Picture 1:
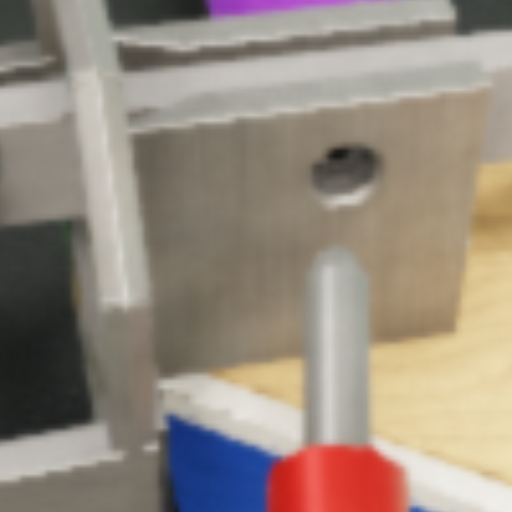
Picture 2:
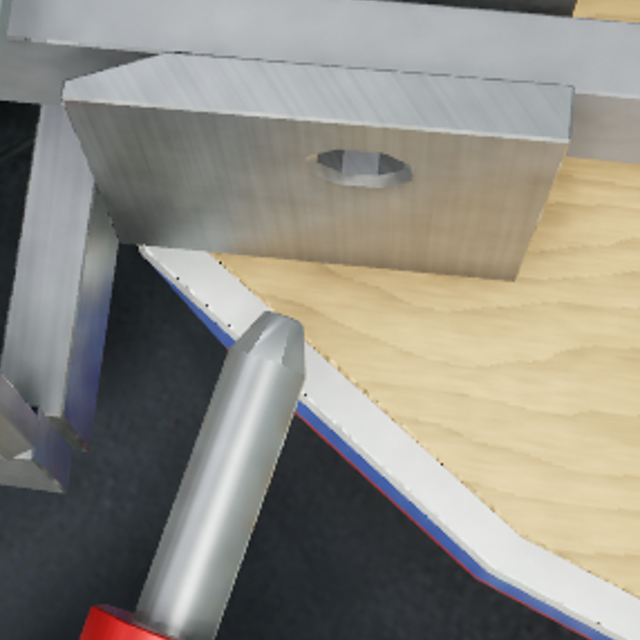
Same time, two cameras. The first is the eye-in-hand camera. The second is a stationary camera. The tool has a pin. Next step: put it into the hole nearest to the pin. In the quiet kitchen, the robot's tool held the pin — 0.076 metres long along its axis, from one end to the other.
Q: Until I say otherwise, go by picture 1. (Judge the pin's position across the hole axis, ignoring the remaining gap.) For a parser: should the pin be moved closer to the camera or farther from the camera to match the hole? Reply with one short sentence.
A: It should be moved farther from the camera.
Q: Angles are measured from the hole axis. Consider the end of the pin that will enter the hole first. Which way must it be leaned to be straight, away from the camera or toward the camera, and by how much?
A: Away from the camera, 2.1°
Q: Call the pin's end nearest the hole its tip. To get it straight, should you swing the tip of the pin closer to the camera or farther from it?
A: farther
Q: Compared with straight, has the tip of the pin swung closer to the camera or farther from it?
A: closer
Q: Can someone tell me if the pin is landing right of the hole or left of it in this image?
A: It's landing left of it.
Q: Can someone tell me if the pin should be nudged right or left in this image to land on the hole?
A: It should be nudged right.
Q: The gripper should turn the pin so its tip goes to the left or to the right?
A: So the tip goes to the left.
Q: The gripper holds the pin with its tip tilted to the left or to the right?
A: The tip is tilted to the right.
